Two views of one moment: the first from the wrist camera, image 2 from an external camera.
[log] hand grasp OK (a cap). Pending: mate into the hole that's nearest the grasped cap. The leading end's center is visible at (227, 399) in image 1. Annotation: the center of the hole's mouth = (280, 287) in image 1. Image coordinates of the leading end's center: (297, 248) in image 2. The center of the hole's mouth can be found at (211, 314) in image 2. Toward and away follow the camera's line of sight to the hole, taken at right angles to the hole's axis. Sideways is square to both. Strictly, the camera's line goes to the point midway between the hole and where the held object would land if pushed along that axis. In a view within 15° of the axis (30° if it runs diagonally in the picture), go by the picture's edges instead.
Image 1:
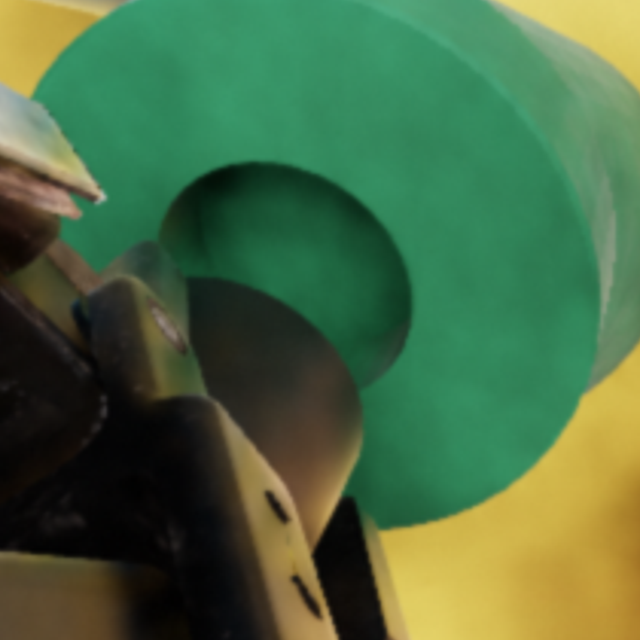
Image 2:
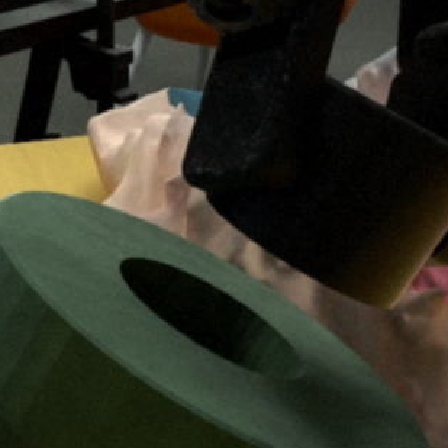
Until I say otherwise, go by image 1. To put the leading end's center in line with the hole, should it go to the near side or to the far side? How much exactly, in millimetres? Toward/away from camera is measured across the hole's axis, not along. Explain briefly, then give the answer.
Image 1: leading end at (227, 399), hole at (280, 287)
Image 2: leading end at (297, 248), hole at (211, 314)
Let g be the gap along the axis, d the offset away from image 1's camera, and s the offset to the right in image 1
s ≈ 2.5 mm
In image 1 it looks 16.0 mm out along the axis: 0.59 g + 0.81 d - 0.01 s = 16.0
In image 2 it looks 17.9 mm out along the axis: 0.96 g - 0.12 d + 0.25 s = 17.9
Solving: g = 18.8 mm, d = 6.1 mm
Answer: near side, 6.1 mm
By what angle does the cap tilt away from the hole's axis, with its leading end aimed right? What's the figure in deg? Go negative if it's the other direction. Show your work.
Leading end at (227, 399)
10 mm back along its center line: (198, 445)
If it were straight, that would be at (197, 443)
The difference has a component of 1.2 px right
At about 7.98 px/mm, that's 1.2 / 7.98 = 0.2 mm
Its back end leans asin(0.2 / 10) = 1° that way, so its leading end points left
Answer: -1
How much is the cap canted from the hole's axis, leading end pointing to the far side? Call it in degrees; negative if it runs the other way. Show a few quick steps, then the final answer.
Leading end at (227, 399)
10 mm back along its center line: (198, 445)
If it were straight, that would be at (197, 443)
The difference has a component of 0.9 px to the far side
At about 5.67 px/mm, that's 0.9 / 5.67 = 0.2 mm
Its back end leans asin(0.2 / 10) = 1° that way, so its leading end points to the near side
Answer: -1
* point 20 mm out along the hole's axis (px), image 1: (227, 364)
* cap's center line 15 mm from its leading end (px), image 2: (346, 176)
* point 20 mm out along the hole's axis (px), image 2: (268, 223)
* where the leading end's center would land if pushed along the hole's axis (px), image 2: (241, 334)
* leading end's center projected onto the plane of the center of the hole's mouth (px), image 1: (275, 325)
